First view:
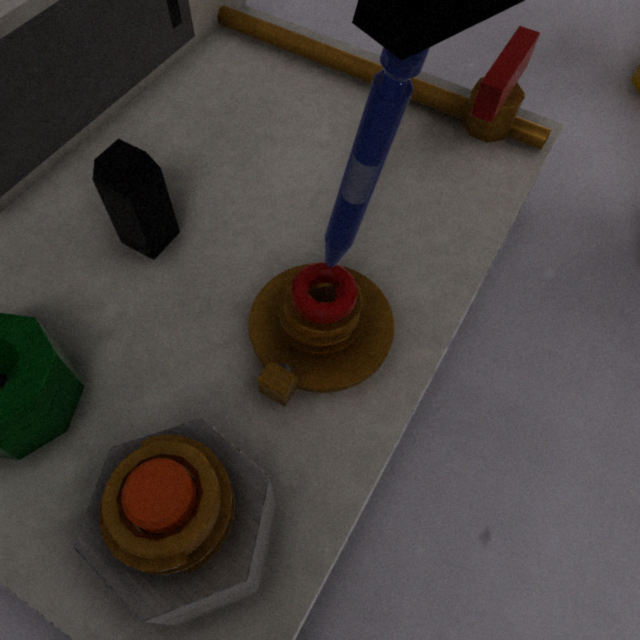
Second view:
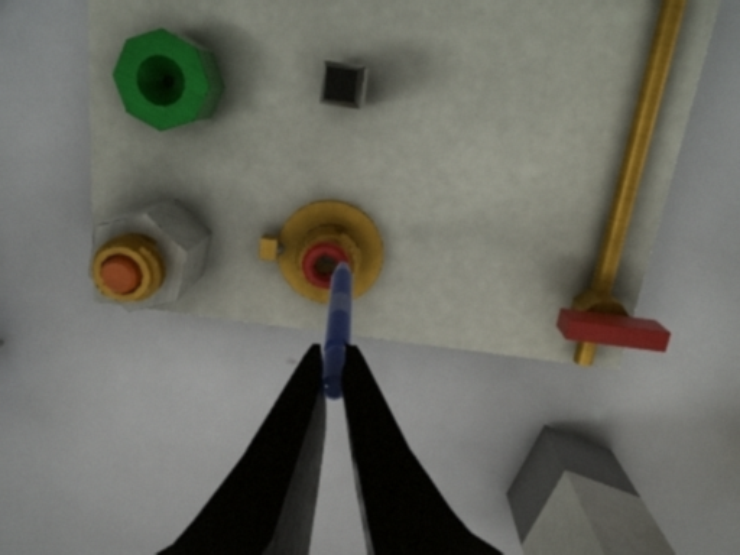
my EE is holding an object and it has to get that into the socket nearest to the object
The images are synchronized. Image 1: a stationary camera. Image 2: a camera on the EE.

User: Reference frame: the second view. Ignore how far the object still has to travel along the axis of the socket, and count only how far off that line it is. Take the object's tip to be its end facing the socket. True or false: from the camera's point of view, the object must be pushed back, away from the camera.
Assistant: True
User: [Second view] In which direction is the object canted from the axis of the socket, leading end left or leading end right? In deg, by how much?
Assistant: Left, 5°
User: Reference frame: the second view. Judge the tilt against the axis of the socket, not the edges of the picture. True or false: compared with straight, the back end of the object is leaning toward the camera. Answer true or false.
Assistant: false
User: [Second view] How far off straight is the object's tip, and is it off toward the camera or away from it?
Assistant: 7°, toward the camera
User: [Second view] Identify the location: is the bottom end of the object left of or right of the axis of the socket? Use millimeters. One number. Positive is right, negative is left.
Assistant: 6
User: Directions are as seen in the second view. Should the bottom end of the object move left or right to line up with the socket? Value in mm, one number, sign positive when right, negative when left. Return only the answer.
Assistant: -6
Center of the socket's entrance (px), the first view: [324, 286]
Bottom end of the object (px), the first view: [330, 262]
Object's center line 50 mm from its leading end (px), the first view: [381, 117]
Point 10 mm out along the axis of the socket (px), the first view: [325, 264]
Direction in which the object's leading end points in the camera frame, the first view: [-0.18, 0.48, 0.86]
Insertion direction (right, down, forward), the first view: [-0.03, 0.51, 0.86]
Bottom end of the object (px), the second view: [343, 265]
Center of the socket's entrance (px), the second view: [325, 267]
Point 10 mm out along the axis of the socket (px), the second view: [322, 275]
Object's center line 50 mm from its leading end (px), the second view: [338, 335]
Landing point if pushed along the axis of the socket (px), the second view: [343, 264]
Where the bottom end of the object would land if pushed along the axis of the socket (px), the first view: [330, 265]
